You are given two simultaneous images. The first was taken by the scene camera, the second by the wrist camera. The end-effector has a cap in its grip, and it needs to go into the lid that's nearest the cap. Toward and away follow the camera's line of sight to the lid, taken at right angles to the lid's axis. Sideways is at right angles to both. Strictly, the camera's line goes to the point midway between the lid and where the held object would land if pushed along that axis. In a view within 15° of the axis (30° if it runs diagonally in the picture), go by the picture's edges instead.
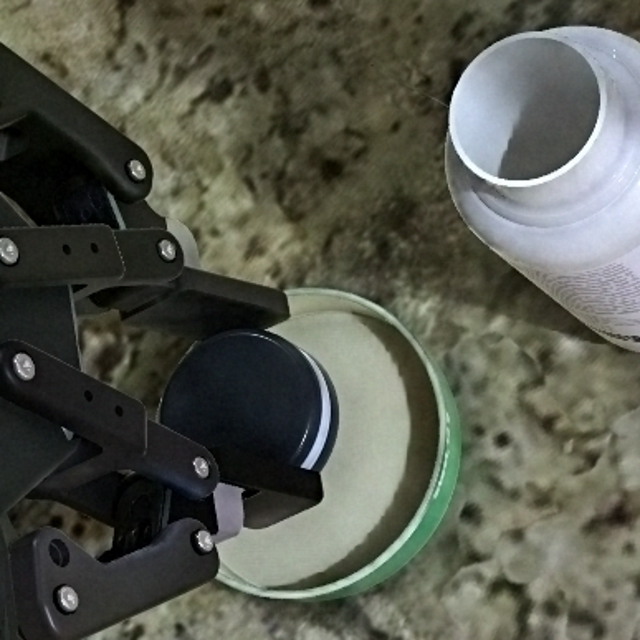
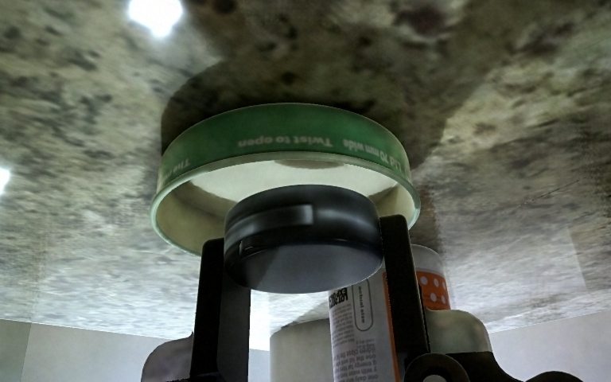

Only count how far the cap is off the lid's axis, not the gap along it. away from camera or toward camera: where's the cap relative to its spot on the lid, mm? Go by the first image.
away from camera, 8.5 mm
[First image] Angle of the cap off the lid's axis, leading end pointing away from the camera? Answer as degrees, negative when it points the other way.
-1.5
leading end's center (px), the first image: [260, 424]
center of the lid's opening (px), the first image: [293, 440]
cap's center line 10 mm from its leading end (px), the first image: [241, 415]
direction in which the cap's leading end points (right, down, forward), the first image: [0.51, 0.23, 0.83]
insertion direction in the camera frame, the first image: [0.49, 0.22, 0.84]
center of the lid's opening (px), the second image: [286, 224]
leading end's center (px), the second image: [301, 220]
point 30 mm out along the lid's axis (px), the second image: [290, 334]
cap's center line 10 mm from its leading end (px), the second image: [303, 256]
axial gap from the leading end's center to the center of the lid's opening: 2.2 mm
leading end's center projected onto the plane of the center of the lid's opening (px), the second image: [301, 213]
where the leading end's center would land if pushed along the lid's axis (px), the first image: [263, 426]
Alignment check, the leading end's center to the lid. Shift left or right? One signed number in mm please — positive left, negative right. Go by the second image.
+4.0
